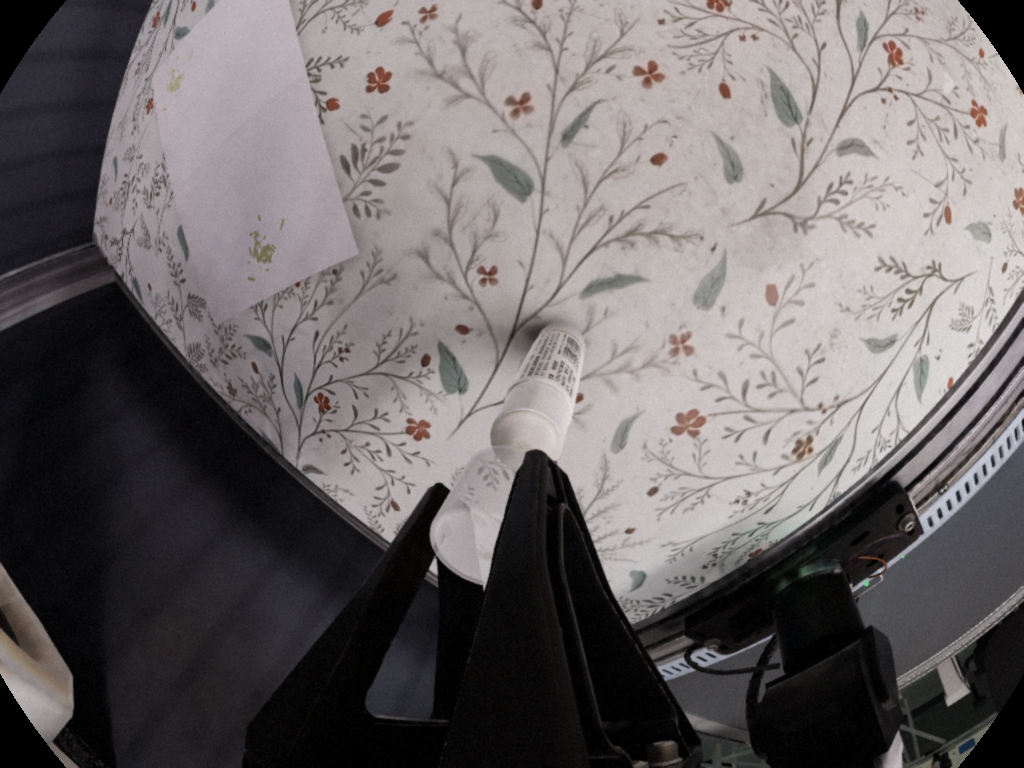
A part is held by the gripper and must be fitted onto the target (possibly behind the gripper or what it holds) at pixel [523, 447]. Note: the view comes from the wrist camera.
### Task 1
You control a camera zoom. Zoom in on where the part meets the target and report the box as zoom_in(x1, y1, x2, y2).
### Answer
zoom_in(380, 390, 600, 610)
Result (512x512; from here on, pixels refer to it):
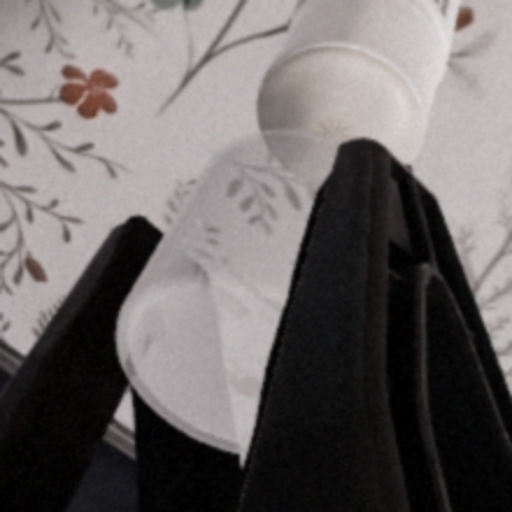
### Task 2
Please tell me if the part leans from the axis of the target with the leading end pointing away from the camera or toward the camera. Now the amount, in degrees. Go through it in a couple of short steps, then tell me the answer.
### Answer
Leading end at x=300, y=225
20 mm back along its center line: x=250, y=341
If it were straight, that would be at x=253, y=349
The difference has a component of 6.5 px toward the camera
At about 6.3 px/mm, that's 6.5 / 6.3 = 1.0 mm
Its back end leans asin(1.0 / 20) = 3° that way, so its leading end points away from the camera
Final answer: Away, 3°
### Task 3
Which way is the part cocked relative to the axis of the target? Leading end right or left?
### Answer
Right
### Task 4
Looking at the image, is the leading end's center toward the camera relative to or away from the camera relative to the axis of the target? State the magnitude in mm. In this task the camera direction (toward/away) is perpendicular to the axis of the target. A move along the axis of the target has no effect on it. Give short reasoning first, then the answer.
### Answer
Leading end at x=300, y=225, target at x=333, y=134
Gap along the axis ≈ 19.1 mm
Pushed straight on, it lands at x=335, y=133
Its miss has a component of 1.2 px toward the camera
Scale that way ≈ 6.08 px/mm
Offset = 1.2 / 6.08 = 0.2 mm
Final answer: Toward, 0.2 mm
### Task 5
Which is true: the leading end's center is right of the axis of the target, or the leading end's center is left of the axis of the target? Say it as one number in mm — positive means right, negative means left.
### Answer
0.2
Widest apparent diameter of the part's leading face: 224 px
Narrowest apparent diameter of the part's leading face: 172 px
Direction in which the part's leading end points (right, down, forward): [0.24, -0.37, 0.90]
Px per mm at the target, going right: 7.6
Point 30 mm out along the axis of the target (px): x=274, y=289
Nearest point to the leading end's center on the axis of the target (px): x=299, y=225
